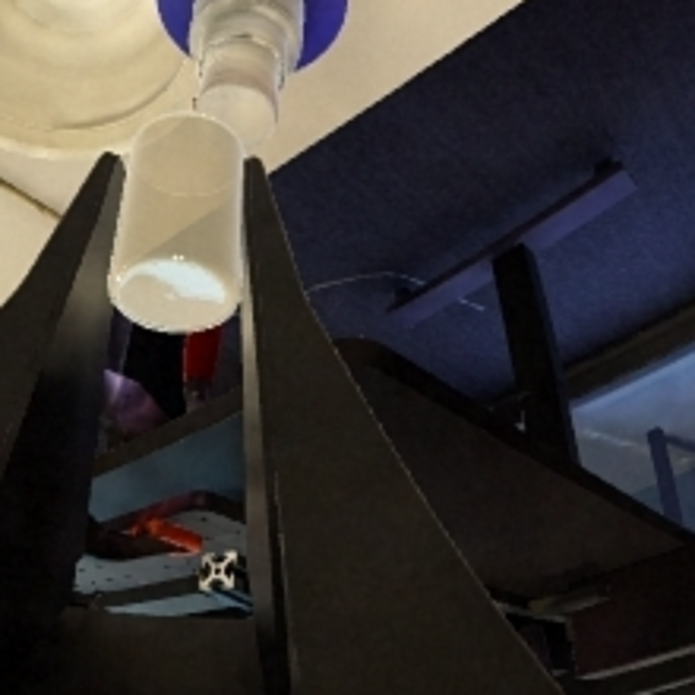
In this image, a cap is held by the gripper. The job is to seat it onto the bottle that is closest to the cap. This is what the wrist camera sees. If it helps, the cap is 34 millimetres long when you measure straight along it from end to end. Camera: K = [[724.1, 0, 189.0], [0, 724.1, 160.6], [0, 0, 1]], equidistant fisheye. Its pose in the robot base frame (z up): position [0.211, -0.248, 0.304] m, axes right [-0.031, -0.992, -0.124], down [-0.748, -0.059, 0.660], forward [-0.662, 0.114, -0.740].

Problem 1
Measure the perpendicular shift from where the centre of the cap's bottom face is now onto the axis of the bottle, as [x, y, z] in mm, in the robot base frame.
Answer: [-0.6, -8.2, 0.0]

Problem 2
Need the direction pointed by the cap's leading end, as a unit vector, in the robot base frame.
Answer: [0.02, 0.06, -1.00]

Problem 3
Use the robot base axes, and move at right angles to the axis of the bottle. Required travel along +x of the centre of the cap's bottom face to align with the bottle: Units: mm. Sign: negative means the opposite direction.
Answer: -0.6

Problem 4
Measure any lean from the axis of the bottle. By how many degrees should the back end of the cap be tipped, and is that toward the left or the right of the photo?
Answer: 3.5°, toward the left.

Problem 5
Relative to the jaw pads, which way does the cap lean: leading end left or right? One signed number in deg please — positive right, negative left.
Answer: 0.3
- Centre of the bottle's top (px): (234, 120)
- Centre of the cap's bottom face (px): (187, 156)
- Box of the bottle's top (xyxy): [193, 86, 276, 152]
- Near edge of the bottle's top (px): (241, 86)
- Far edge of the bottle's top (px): (229, 152)
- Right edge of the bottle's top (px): (276, 127)
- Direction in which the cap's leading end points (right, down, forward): [0.07, -0.68, 0.73]
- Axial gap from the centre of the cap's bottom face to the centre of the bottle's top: 12.6 mm
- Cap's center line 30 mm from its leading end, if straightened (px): (164, 276)
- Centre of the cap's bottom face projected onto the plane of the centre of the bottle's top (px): (195, 116)
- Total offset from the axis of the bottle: 8.2 mm
